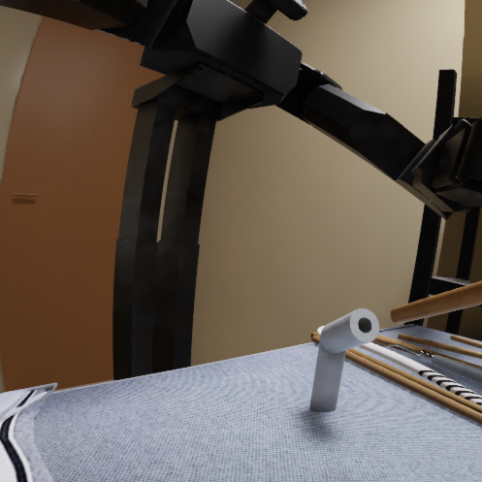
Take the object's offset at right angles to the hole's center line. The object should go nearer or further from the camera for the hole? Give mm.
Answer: Further, 5 mm.

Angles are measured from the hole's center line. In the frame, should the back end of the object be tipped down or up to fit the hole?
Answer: up

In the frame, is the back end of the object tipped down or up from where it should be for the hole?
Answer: down

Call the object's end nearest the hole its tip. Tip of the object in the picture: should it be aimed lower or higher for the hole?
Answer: lower

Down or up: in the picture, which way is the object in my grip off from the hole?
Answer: down
